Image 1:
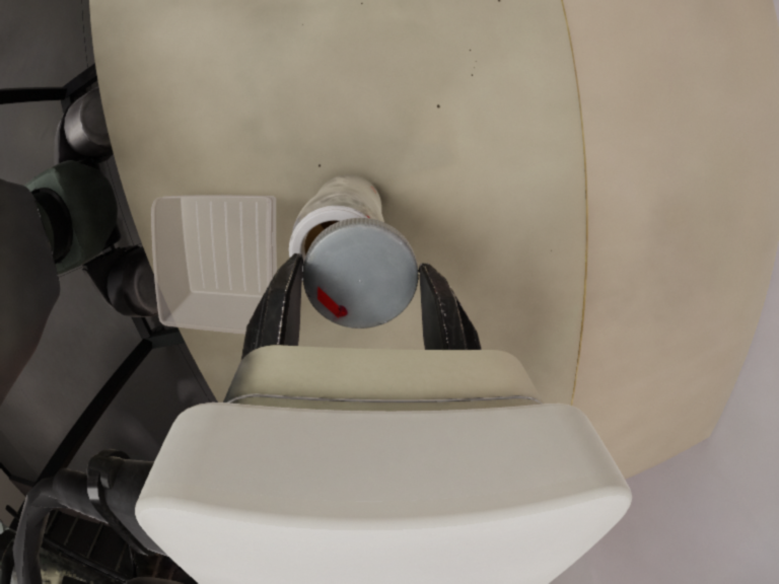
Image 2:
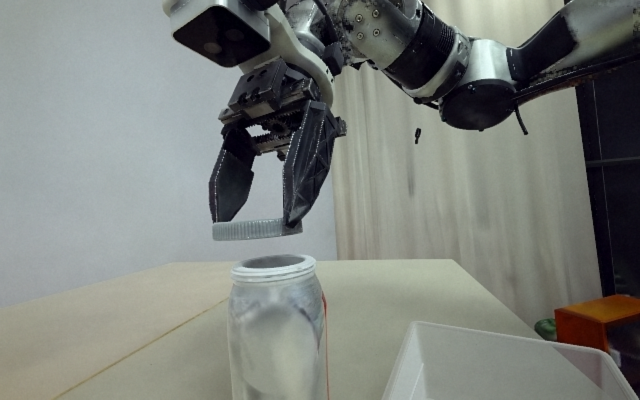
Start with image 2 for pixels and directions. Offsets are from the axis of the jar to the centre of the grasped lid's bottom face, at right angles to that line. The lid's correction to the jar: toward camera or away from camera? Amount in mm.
Toward camera, 11.1 mm.
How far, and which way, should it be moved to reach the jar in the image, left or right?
7.5 mm right
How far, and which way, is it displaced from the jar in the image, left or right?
7.5 mm left
